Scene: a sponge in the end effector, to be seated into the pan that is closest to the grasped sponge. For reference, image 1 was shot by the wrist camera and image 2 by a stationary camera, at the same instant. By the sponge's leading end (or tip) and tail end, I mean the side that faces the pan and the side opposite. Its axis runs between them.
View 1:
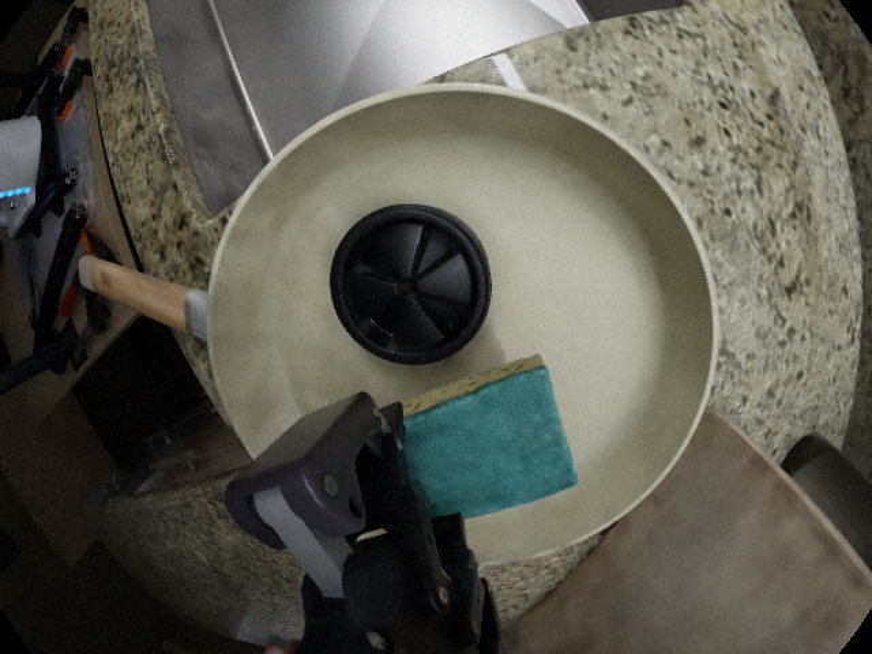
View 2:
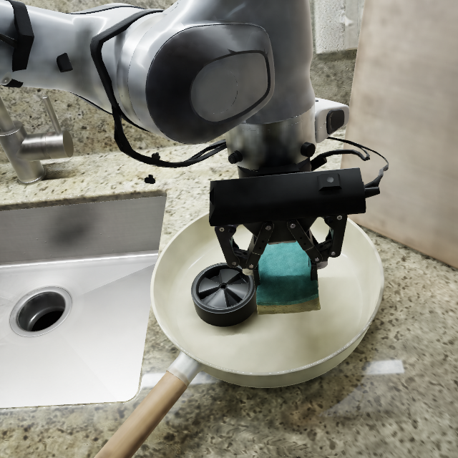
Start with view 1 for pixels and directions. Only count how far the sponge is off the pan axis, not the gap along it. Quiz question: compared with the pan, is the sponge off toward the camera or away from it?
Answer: Away from it
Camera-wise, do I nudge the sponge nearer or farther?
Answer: nearer
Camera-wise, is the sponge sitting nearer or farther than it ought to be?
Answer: farther
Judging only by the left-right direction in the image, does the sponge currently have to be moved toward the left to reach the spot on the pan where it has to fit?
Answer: Yes
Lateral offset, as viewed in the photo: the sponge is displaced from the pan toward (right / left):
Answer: Right
